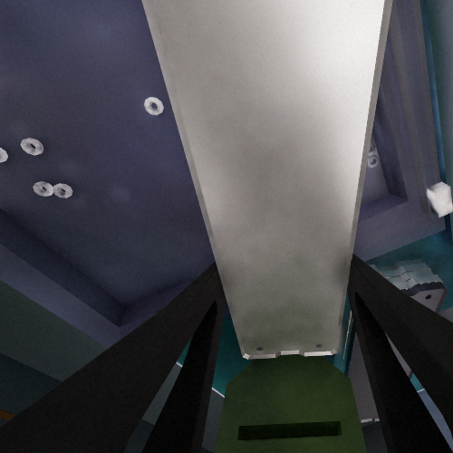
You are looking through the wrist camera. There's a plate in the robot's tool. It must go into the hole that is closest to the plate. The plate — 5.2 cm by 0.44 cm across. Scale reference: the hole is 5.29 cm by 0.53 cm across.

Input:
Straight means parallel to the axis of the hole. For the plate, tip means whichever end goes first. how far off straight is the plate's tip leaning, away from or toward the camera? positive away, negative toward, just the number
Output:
+4°
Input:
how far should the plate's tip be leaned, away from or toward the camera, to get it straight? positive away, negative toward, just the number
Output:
-4°
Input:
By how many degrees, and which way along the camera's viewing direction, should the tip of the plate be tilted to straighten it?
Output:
4° toward the camera
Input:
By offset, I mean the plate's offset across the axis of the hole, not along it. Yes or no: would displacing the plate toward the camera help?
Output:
Yes
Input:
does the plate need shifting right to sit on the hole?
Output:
no
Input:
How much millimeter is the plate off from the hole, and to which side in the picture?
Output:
2.3 mm to the right
